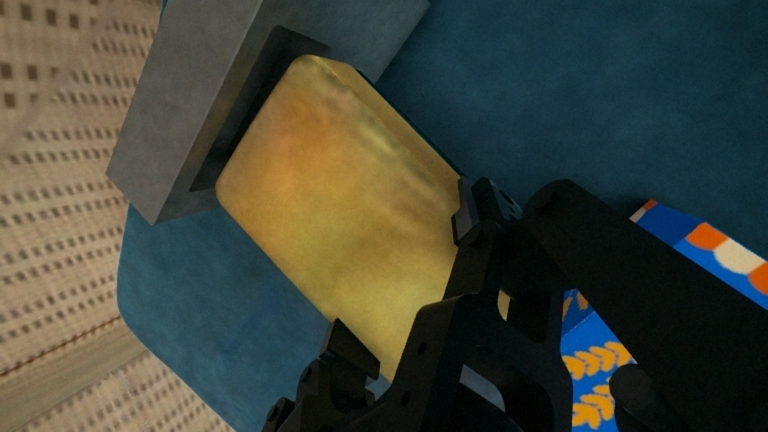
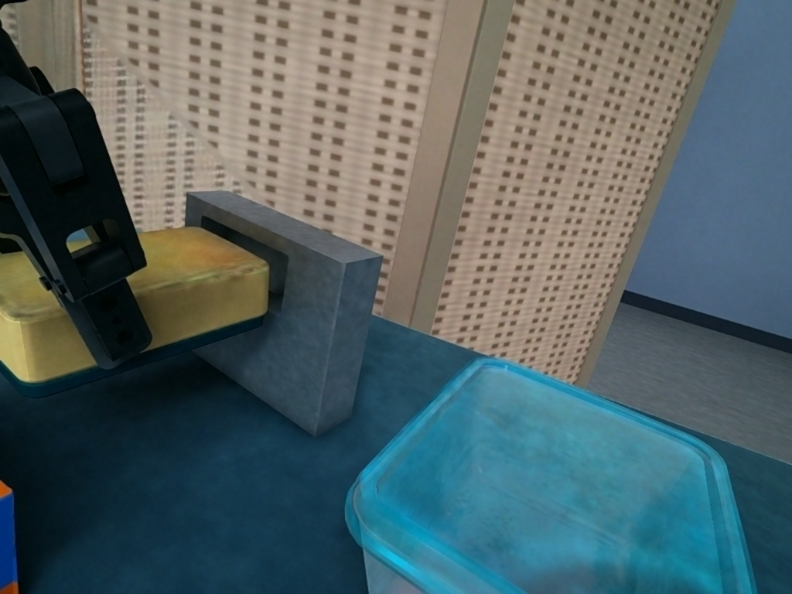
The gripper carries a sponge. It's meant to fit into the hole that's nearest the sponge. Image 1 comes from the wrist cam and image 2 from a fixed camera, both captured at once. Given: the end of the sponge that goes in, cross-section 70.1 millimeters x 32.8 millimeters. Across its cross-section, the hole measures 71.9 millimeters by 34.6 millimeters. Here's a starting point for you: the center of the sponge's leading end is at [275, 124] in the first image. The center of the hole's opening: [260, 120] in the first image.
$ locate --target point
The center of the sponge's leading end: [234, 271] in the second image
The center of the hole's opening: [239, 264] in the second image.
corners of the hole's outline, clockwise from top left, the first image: [275, 23], [334, 47], [251, 181], [187, 193]
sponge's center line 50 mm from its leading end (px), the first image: [364, 217]
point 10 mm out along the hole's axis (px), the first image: [278, 137]
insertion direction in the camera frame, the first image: [-0.70, -0.70, 0.12]
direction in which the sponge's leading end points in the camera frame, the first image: [-0.69, -0.72, 0.04]
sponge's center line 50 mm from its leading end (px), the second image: [141, 291]
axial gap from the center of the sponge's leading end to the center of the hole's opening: 4 mm
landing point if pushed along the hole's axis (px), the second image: [240, 270]
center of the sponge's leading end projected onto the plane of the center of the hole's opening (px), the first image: [268, 116]
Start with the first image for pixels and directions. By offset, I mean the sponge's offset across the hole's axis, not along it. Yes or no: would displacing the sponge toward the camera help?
Yes
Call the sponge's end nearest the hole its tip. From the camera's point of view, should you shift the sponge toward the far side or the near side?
The near side
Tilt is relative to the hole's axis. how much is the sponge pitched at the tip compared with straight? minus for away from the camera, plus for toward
+5°
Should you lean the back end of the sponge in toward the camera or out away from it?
toward
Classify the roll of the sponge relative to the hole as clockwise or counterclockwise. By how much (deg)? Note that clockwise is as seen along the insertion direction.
counterclockwise, 1°
